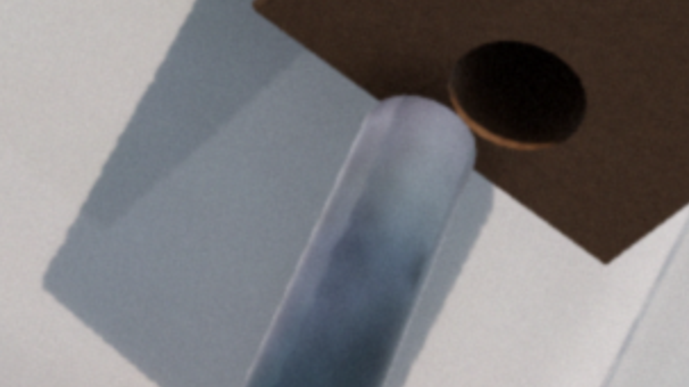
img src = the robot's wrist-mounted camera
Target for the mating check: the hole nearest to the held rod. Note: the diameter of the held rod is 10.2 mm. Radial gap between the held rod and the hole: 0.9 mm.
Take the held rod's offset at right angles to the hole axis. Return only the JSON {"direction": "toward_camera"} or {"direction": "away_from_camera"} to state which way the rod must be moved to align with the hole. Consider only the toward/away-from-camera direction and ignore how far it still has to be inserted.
{"direction": "toward_camera"}
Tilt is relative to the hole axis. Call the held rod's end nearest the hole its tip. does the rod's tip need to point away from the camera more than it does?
yes
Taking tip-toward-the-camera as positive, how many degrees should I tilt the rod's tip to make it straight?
-2 degrees
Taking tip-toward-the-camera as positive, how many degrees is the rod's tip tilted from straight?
2 degrees
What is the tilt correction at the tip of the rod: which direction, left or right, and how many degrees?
Left, 3°
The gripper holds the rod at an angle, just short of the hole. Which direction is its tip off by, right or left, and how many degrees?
Right, 3 degrees
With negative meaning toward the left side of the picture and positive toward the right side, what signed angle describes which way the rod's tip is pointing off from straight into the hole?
+3°
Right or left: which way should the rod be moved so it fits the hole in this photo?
right
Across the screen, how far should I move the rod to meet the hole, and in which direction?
7 mm to the right
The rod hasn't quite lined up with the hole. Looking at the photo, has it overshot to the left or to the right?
It has overshot to the left.
